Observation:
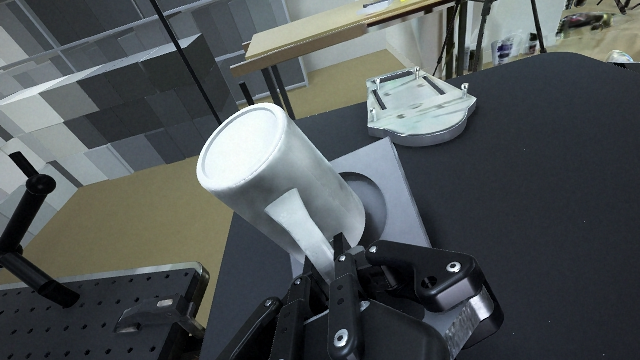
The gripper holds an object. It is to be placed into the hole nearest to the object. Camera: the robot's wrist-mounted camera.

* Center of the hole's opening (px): (342, 213)
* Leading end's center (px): (324, 223)
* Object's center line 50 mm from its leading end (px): (298, 198)
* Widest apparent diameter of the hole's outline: 89 px
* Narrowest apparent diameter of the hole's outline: 81 px
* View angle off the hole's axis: 26 degrees
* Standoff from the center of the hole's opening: 10.5 mm
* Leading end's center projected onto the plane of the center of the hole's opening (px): (328, 225)
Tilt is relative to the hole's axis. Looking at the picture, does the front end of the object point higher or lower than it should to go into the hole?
lower
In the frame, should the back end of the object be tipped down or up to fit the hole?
down
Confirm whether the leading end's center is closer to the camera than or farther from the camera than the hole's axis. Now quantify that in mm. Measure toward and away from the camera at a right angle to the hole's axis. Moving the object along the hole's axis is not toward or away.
Farther, 8.8 mm
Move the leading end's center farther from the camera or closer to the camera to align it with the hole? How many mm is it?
Closer, 8.8 mm
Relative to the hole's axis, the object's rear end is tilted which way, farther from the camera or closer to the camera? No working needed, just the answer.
Farther
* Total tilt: 13 degrees
